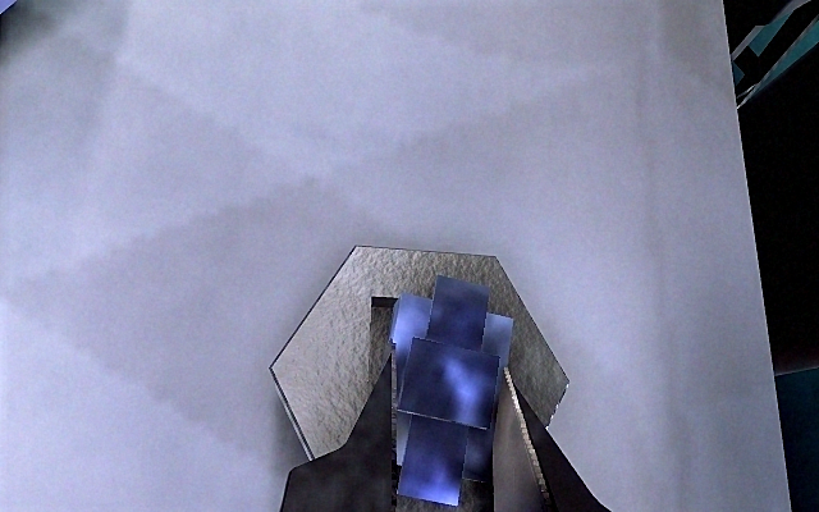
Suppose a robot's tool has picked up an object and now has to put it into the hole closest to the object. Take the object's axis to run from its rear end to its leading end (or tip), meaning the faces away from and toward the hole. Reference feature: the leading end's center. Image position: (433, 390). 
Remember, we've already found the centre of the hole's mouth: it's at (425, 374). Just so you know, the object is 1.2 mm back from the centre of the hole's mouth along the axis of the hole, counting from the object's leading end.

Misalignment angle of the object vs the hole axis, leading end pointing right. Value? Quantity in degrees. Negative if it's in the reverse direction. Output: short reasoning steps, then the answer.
Leading end at (433, 390)
10 mm back along its center line: (446, 384)
If it were straight, that would be at (446, 382)
The difference has a component of 0.9 px right
At about 6.3 px/mm, that's 0.9 / 6.3 = 0.1 mm
Its rear end leans asin(0.1 / 10) = 1° that way, so its leading end points left
Final answer: -1

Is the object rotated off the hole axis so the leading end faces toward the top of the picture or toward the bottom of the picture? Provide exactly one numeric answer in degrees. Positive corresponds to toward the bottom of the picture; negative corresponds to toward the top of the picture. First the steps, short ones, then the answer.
Leading end at (433, 390)
10 mm back along its center line: (446, 384)
If it were straight, that would be at (446, 382)
The difference has a component of 1.7 px toward the bottom of the picture
At about 6.54 px/mm, that's 1.7 / 6.54 = 0.3 mm
Its rear end leans asin(0.3 / 10) = 2° that way, so its leading end points toward the top of the picture
Final answer: -2

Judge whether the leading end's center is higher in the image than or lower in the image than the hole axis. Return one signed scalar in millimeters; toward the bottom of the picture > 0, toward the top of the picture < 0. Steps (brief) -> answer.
Leading end at (433, 390), hole at (425, 374)
Gap along the axis ≈ 1.2 mm
Pushed straight in, it lands at (431, 390)
Its miss has a component of 16.0 px toward the bottom of the picture
Scale that way ≈ 5.86 px/mm
Offset = 16.0 / 5.86 = 2.7 mm
Final answer: 2.7

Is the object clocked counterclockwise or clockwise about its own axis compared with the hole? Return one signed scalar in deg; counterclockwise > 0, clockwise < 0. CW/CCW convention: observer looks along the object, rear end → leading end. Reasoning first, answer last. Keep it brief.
Across its leading end, its midline runs from (419, 469) to (445, 316)
Matched to the hole, that would run from (432, 471) to (434, 315)
So it's rolled about 9° clockwise
Final answer: -9

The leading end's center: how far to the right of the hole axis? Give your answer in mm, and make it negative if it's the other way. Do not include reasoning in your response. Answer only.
1.0

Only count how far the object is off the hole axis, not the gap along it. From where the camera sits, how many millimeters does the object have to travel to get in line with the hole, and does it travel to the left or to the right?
1.0 mm, to the left
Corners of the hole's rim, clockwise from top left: (371, 296), (480, 303), (482, 458), (364, 455)
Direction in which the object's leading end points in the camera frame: [-0.18, 0.30, 0.94]
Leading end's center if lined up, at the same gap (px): (427, 373)
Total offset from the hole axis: 2.9 mm
